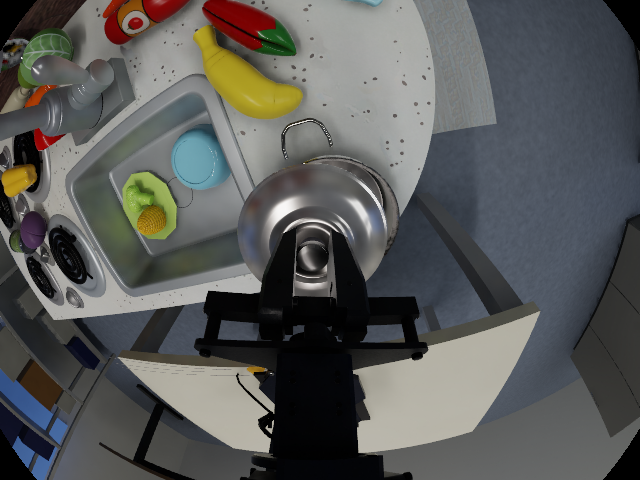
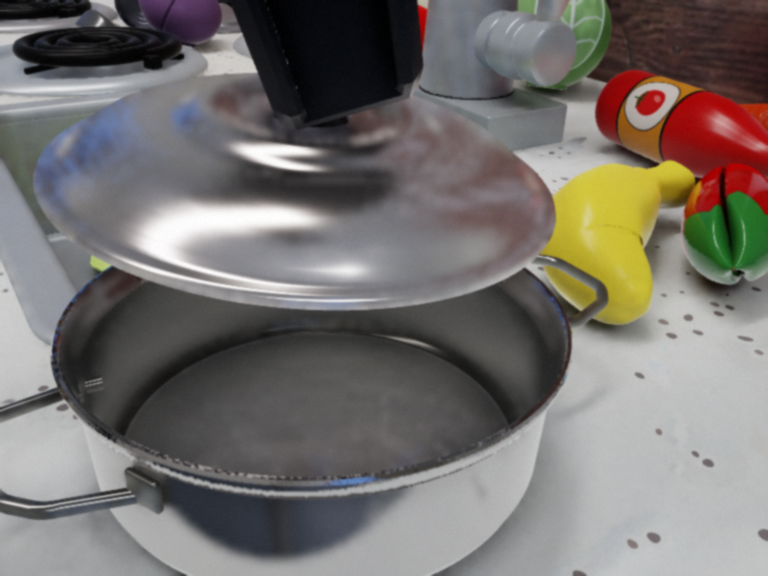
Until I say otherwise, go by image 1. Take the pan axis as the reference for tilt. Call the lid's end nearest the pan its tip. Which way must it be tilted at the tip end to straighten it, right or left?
right

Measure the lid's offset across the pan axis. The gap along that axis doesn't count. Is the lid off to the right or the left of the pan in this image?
The left

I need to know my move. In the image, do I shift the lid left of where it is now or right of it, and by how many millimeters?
Right of it, 12.6 mm

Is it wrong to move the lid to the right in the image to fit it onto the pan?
No

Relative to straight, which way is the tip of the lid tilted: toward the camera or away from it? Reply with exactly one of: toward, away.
away

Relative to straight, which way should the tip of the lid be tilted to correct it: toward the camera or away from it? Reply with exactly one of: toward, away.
toward

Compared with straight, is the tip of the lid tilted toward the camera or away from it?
The tip is tilted 4° away from the camera.
